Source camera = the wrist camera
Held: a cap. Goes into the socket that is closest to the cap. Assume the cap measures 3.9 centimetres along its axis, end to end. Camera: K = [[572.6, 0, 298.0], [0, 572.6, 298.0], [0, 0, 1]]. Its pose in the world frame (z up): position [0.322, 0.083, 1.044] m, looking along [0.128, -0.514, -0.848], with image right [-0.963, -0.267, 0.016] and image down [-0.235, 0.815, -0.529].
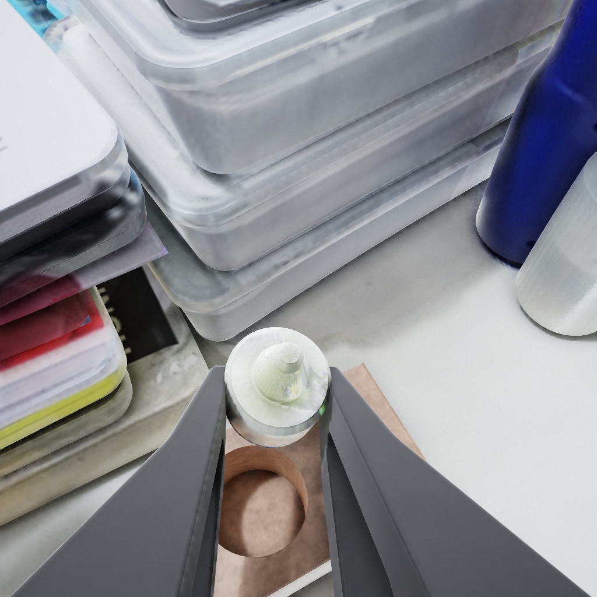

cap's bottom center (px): (270, 399)
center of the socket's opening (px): (253, 498)
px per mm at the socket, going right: 3.9
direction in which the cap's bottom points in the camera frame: [-0.11, 0.38, 0.92]

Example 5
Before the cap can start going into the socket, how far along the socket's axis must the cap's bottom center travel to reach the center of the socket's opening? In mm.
Unclear from nearly end-on: probably 18 to 35 mm. A look from the side would settle it.
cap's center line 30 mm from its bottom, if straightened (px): (266, 340)
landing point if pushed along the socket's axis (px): (272, 434)

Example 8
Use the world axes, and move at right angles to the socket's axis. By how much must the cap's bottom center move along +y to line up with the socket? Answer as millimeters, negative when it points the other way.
18

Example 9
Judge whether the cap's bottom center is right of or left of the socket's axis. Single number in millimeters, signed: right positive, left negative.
7

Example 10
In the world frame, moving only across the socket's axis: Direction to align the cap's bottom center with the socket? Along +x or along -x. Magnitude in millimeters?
0 mm

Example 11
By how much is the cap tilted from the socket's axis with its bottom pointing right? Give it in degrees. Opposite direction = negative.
-4

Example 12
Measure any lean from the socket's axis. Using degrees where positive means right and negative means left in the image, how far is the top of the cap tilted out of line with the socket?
4°

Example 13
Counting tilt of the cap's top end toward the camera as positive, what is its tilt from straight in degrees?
10°

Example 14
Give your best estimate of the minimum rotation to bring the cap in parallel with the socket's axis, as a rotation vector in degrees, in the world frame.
[7, 8, 0]

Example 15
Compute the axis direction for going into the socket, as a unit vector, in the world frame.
[0.00, 0.00, -1.00]

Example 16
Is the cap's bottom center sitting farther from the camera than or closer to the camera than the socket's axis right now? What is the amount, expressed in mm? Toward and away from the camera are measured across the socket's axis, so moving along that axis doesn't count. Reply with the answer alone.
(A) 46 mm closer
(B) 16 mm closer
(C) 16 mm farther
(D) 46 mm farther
C

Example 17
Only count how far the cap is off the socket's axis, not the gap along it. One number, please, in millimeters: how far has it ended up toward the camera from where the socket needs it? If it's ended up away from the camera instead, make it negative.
-16 mm
